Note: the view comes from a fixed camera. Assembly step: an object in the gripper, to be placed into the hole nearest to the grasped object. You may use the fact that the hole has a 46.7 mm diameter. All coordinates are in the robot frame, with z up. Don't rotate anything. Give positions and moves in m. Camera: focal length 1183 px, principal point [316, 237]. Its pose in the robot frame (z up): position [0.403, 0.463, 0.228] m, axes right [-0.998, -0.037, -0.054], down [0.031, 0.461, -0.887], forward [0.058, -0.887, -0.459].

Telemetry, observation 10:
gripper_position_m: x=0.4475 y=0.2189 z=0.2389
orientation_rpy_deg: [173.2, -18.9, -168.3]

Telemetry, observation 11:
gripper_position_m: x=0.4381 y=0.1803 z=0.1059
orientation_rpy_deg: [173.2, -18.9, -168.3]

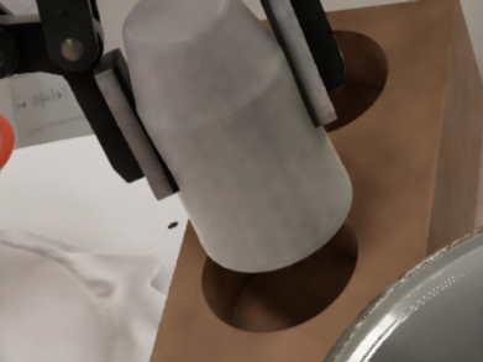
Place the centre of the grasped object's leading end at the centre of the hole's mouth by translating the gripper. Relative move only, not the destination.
x=0.0005 y=-0.0015 z=-0.0170
